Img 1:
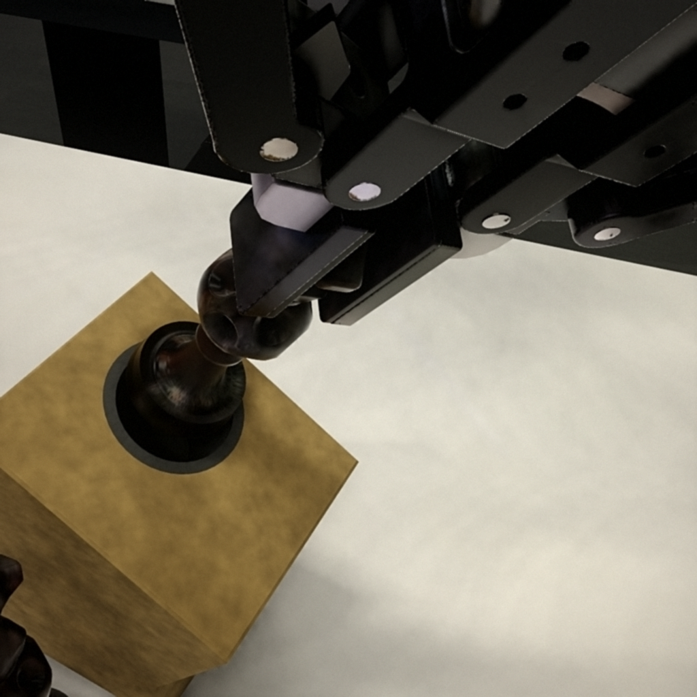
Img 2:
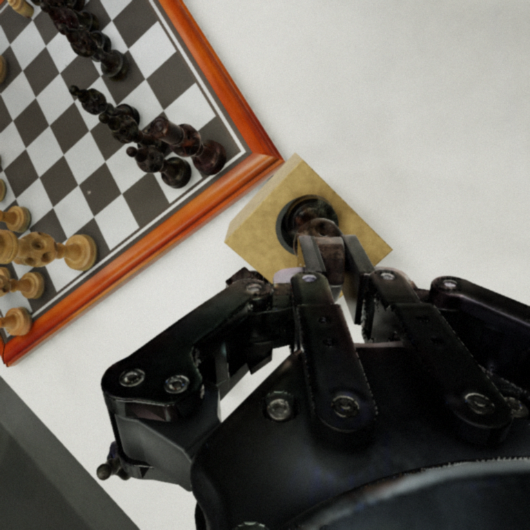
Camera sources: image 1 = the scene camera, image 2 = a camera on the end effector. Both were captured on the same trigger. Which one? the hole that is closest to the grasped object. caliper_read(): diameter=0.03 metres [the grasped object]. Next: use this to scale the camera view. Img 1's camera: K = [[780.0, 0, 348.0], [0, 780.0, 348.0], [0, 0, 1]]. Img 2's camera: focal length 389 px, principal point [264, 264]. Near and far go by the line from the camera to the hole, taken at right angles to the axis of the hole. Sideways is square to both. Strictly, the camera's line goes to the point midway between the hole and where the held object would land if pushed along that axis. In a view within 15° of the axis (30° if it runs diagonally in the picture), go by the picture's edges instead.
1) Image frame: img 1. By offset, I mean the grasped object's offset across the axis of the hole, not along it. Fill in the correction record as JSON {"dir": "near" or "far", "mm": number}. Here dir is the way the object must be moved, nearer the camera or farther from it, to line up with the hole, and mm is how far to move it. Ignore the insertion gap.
{"dir": "near", "mm": 5}
